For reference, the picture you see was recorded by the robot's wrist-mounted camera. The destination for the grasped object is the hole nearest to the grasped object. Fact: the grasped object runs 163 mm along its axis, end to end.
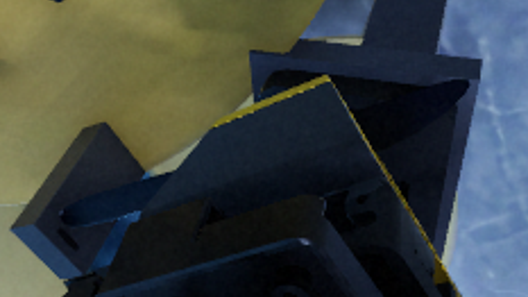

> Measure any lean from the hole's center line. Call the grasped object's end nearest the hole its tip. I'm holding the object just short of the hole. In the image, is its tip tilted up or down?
Down
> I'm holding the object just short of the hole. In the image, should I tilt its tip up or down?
Up
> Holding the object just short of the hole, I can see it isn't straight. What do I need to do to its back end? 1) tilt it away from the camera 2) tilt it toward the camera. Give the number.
2
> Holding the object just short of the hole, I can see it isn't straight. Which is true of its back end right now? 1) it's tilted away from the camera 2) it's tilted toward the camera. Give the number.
1
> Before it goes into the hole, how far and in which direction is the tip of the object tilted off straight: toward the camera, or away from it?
2.3° toward the camera
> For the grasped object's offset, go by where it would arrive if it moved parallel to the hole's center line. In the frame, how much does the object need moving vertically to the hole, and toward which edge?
7.7 mm, toward the bottom edge
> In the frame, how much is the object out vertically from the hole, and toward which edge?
7.7 mm, toward the top edge
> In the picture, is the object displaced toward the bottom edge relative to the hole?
No
